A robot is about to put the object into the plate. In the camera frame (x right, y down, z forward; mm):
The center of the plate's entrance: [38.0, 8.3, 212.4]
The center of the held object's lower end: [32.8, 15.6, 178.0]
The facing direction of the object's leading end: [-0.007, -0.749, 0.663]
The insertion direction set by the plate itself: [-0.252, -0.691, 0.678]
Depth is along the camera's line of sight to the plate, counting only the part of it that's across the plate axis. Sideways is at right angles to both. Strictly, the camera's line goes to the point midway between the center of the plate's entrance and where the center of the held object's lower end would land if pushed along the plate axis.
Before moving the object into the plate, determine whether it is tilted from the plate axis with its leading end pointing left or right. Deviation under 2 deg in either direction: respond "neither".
Right

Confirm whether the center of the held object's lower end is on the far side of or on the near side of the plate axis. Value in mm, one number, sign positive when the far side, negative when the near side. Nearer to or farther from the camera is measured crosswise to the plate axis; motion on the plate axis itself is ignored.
-22.8

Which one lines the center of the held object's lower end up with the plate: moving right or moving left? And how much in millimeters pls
Right, 3.3 mm
